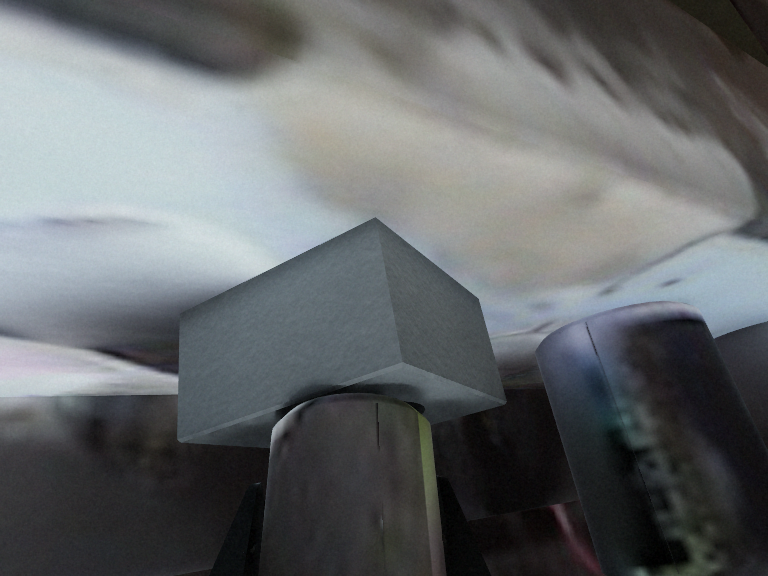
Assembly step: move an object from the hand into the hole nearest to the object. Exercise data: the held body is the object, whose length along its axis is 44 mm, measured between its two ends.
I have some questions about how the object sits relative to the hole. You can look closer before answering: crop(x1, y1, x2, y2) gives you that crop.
crop(110, 166, 520, 576)
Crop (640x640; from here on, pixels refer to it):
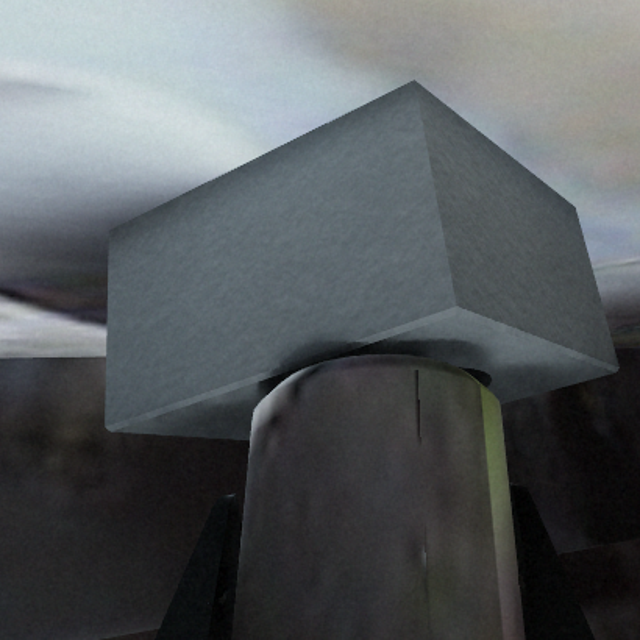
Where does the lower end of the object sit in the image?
(377, 396)
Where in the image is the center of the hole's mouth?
(373, 401)
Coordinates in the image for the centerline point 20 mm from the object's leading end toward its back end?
(377, 605)
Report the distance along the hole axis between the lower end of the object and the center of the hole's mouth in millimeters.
3 mm
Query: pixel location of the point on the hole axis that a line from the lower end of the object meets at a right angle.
(376, 425)
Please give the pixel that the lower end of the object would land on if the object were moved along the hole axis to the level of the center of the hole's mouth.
(373, 370)
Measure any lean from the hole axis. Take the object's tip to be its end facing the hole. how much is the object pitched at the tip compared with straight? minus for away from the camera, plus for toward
-10°
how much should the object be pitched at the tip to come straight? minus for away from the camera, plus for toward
+10°
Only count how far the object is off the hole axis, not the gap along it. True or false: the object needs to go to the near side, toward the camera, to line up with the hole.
False
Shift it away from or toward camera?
Away
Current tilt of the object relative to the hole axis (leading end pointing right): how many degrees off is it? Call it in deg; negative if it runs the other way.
7
